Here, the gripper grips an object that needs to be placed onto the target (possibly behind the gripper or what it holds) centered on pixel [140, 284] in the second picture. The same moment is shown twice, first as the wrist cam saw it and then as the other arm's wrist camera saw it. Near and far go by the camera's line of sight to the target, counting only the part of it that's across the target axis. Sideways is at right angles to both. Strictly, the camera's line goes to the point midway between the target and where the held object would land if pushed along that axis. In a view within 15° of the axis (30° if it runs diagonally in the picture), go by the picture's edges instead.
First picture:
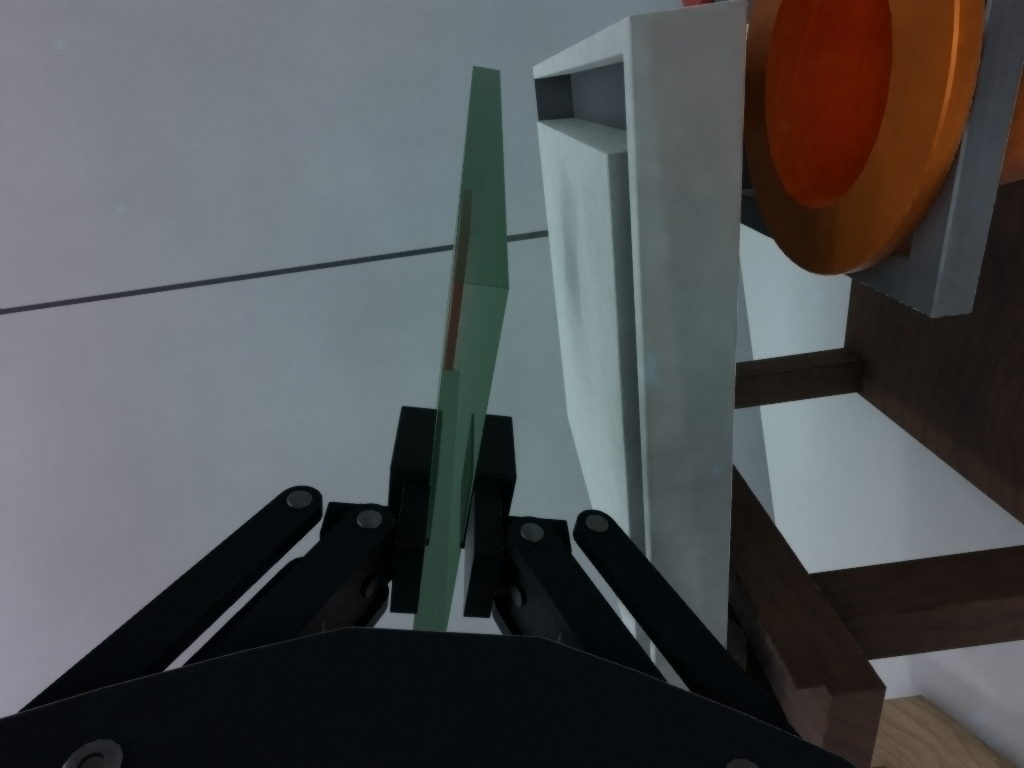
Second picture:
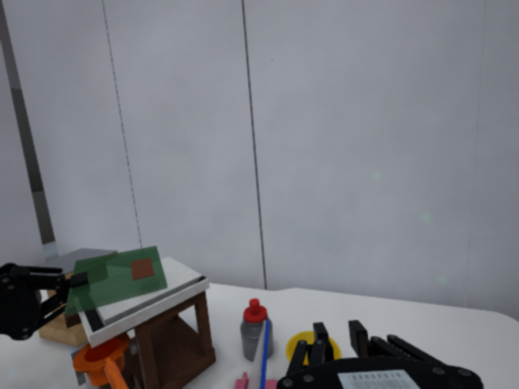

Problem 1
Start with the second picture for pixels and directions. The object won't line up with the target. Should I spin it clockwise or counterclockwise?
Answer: Spin it 14.8° counterclockwise.
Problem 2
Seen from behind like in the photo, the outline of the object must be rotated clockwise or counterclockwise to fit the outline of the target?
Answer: counterclockwise
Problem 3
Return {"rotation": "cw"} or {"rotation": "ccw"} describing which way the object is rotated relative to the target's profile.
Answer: {"rotation": "cw"}
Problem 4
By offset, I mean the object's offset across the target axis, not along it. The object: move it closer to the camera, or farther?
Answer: Farther
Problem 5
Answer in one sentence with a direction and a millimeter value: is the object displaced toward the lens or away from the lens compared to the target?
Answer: It is displaced 15.9 mm toward the lens.
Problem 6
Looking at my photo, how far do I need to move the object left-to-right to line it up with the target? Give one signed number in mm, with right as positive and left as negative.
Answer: +22.2 mm
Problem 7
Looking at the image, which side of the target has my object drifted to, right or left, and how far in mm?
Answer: Left, 22.2 mm
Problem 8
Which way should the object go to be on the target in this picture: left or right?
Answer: right
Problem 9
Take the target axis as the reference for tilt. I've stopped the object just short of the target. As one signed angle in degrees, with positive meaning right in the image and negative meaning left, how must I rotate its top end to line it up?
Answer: -2.5°
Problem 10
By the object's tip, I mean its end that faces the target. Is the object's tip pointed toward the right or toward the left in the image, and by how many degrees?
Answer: Toward the left, 2.5°
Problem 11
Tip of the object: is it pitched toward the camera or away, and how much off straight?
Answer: Away, 15.9°
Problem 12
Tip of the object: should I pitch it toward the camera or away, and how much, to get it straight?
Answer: Toward, 15.9°
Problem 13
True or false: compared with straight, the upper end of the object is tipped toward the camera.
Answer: True
